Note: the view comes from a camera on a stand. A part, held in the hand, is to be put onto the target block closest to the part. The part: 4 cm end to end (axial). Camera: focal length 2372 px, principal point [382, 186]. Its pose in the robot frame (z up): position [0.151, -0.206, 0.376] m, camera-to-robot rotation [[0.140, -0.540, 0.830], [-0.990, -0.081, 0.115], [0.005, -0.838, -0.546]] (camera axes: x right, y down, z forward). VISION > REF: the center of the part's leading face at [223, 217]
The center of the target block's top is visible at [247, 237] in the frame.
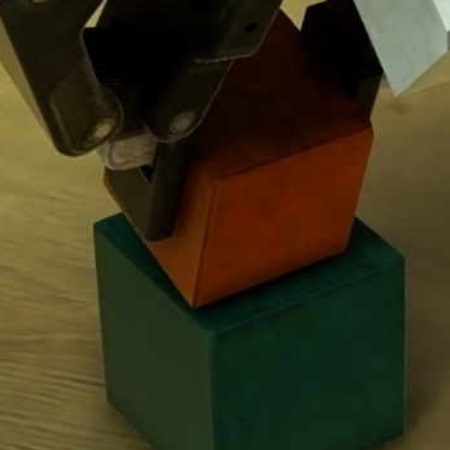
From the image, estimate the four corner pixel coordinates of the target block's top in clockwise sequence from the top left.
[89, 221], [281, 152], [408, 254], [209, 333]
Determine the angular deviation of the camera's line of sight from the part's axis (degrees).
42.1
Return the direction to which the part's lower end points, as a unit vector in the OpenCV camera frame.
[-0.18, 0.67, 0.72]
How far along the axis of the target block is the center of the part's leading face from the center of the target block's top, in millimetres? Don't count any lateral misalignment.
8 mm
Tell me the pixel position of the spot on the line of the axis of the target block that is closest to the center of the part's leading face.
[246, 208]
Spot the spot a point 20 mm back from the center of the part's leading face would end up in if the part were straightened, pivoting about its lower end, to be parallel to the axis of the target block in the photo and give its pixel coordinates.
[220, 138]
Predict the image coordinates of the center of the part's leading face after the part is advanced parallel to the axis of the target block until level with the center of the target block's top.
[224, 246]
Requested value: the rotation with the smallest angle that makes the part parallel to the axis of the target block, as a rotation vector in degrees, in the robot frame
[-12, 13, 0]
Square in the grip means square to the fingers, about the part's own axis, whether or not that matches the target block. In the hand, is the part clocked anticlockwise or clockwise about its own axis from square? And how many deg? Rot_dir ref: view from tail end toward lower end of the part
1.2° anticlockwise
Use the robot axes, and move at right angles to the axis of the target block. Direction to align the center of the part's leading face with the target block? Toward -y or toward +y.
-y
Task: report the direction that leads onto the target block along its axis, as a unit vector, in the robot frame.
[0.00, 0.00, -1.00]
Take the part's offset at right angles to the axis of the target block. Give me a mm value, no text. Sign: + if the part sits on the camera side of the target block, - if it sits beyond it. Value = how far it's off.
3
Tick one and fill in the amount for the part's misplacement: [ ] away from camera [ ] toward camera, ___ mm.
Toward camera, 3 mm
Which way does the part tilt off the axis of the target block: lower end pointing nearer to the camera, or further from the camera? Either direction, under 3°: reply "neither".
further
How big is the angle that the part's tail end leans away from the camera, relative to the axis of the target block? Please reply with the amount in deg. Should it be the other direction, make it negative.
-14.9
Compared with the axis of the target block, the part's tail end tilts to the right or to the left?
right
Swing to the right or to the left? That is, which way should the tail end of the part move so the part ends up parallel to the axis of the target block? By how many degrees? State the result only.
8.9° left
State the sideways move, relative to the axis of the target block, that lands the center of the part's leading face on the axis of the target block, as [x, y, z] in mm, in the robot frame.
[4.2, -4.2, 0.0]
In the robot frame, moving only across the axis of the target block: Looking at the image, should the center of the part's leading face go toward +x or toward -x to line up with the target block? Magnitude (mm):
4 mm +x
